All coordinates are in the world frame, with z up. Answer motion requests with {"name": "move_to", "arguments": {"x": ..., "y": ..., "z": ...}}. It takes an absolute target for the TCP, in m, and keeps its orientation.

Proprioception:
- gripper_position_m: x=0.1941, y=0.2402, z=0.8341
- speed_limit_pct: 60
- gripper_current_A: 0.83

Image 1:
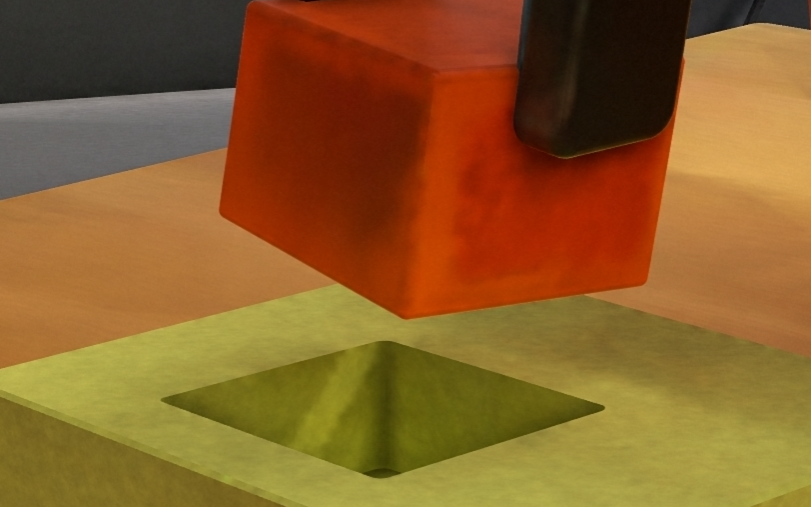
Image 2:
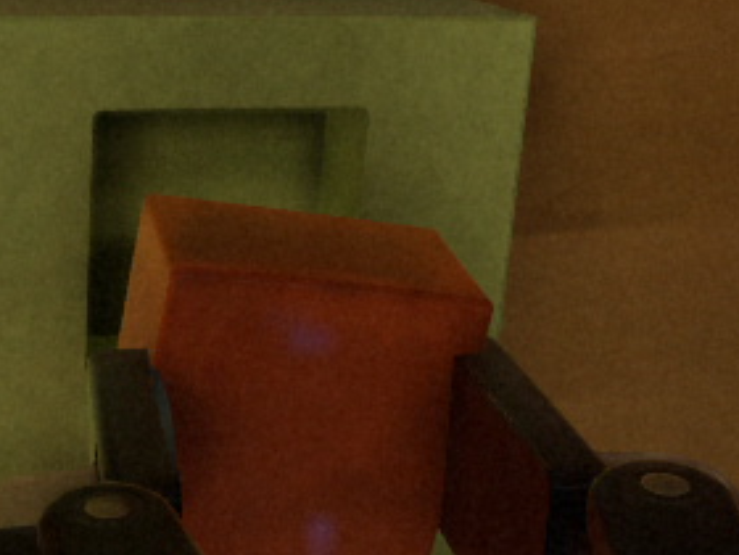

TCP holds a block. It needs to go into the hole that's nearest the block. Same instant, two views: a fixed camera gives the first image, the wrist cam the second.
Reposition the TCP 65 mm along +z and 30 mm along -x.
{"name": "move_to", "arguments": {"x": 0.1641, "y": 0.2402, "z": 0.8991}}

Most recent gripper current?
0.83 A
